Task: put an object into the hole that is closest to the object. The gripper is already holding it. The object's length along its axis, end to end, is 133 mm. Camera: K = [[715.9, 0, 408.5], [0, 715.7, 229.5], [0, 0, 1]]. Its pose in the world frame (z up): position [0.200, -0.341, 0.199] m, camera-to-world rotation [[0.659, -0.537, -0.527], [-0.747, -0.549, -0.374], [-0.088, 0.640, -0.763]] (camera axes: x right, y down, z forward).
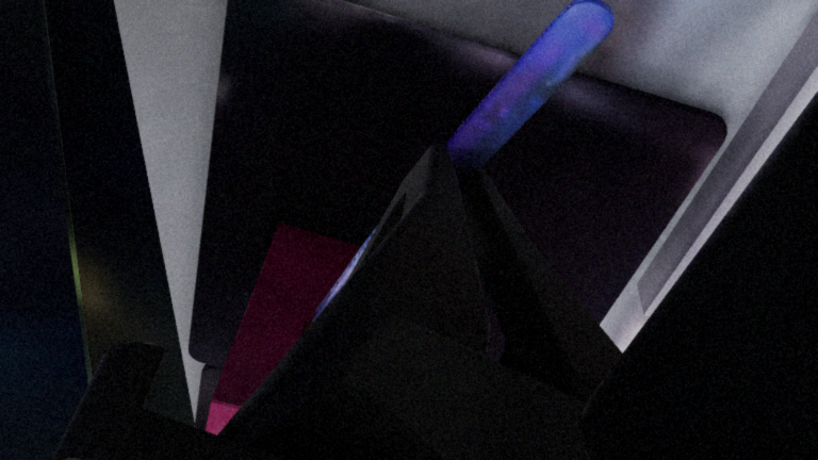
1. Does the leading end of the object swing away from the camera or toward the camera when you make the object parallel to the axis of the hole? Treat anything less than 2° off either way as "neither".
Toward

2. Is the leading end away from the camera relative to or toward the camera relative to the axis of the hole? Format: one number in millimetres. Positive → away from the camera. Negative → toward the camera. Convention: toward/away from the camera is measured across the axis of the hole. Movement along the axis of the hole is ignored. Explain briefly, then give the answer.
Leading end at (314, 315), hole at (312, 328)
Gap along the axis ≈ 2.4 mm
Pushed straight in, it lands at (313, 320)
Its miss has a component of 8.1 px away from the camera
Scale that way ≈ 2.44 px/mm
Offset = 8.1 / 2.44 = 3.3 mm
Final answer: 3.3

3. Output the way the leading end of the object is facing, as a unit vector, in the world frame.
[-0.97, -0.18, -0.17]

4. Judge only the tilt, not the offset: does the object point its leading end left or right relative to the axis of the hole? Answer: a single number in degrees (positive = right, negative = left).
-14

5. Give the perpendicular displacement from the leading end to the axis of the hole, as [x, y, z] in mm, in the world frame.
[0.2, -0.4, 3.3]
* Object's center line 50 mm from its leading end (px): (389, 235)
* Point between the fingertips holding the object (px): (444, 171)
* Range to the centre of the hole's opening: 22.7 cm
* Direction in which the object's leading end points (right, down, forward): [-0.49, 0.51, 0.71]
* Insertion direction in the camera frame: [-0.29, 0.72, 0.63]
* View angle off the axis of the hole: 41°
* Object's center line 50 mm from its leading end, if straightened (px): (352, 196)
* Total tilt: 17°
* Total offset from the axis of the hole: 3.4 mm
